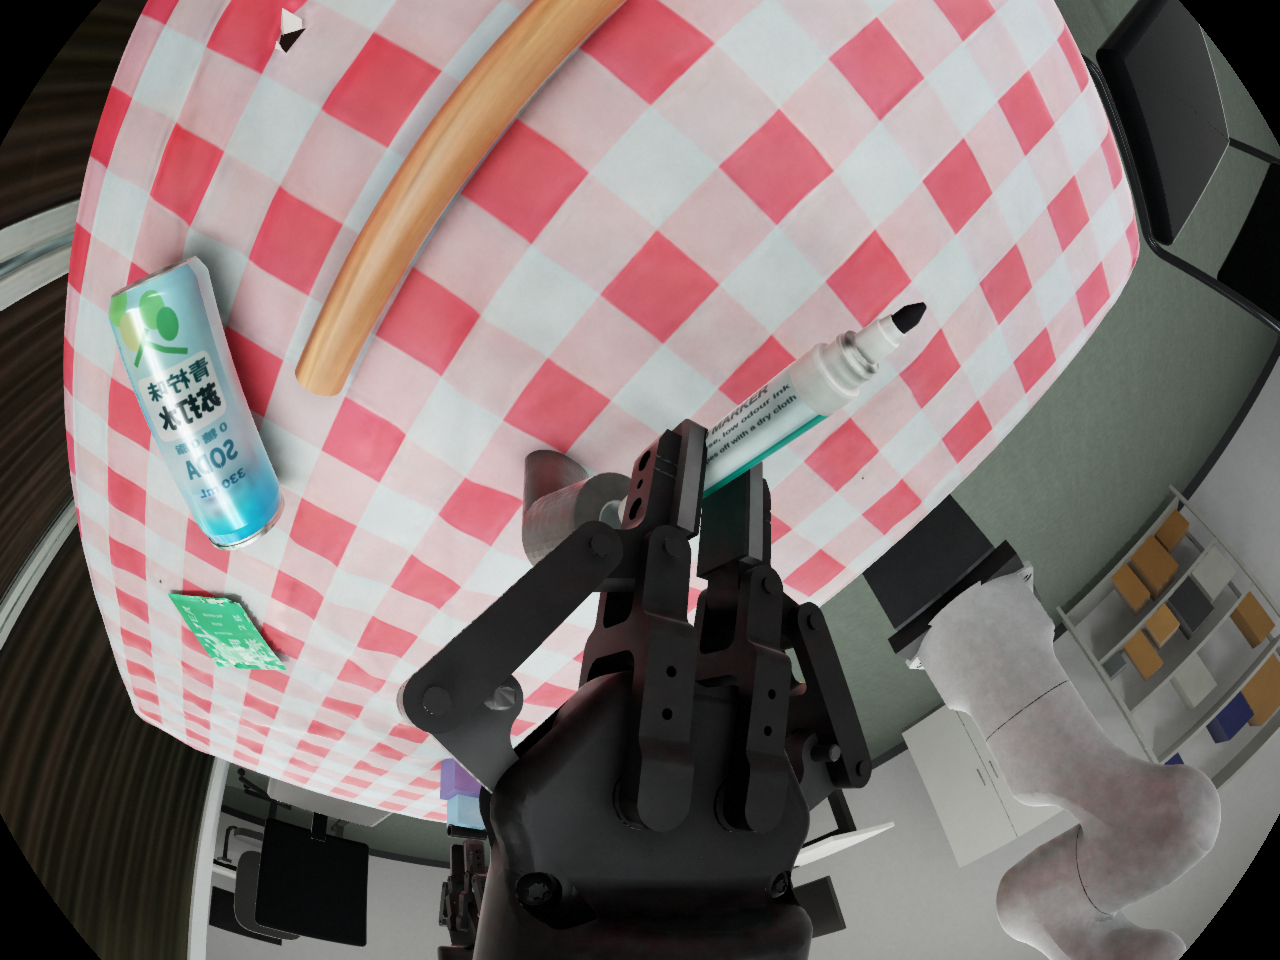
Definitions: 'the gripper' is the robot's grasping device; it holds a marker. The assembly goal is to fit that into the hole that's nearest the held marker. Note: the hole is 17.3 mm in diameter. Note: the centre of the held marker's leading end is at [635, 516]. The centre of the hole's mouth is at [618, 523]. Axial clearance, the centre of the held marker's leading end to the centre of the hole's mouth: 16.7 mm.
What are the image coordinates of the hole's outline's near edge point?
[601, 527]
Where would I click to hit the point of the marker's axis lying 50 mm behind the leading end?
[715, 458]
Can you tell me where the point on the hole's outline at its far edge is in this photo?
[634, 519]
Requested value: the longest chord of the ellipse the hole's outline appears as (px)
42 px
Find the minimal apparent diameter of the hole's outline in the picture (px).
34 px
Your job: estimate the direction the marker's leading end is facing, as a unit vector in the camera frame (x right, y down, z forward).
[-0.49, 0.40, 0.77]
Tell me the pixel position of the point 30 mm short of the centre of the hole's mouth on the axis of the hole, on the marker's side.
[667, 511]
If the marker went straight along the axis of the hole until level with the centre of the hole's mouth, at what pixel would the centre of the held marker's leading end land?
[609, 522]
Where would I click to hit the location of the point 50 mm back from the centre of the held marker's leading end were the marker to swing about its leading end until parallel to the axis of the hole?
[736, 490]
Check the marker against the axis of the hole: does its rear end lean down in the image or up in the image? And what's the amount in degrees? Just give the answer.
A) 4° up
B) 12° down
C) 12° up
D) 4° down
C
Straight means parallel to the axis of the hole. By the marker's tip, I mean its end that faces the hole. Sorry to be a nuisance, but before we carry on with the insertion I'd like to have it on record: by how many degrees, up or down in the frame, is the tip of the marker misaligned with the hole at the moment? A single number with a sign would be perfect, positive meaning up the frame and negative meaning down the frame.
-12°
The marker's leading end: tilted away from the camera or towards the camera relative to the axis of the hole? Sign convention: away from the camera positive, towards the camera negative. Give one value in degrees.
5
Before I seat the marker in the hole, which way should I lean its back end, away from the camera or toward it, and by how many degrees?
Away from the camera, by 5 degrees.
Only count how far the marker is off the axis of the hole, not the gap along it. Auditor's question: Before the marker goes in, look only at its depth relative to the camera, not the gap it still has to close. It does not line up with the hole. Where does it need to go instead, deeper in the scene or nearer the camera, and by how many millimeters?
Deeper in the scene, 4.3 mm
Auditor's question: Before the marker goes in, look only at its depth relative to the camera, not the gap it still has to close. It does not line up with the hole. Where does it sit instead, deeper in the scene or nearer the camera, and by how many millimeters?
Nearer the camera, 4.3 mm
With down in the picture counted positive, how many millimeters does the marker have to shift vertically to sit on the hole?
1.0 mm
